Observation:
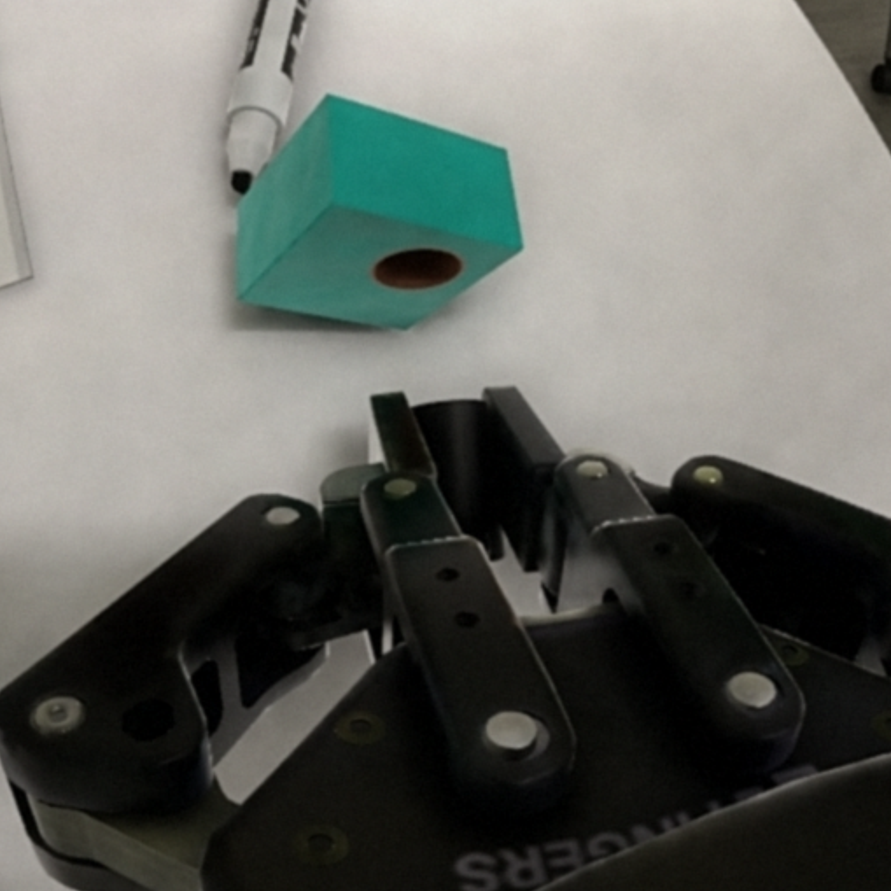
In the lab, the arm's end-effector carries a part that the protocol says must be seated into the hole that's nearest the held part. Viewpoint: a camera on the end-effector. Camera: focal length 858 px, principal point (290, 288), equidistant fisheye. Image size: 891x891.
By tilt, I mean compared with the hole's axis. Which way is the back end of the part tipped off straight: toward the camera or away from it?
The back end is tipped away from the camera.

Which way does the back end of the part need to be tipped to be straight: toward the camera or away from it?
The back end needs to be tipped toward the camera.

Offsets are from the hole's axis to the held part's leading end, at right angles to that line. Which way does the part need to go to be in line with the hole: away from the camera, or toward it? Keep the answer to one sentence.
It needs to go toward the camera.

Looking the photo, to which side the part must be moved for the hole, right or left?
Left
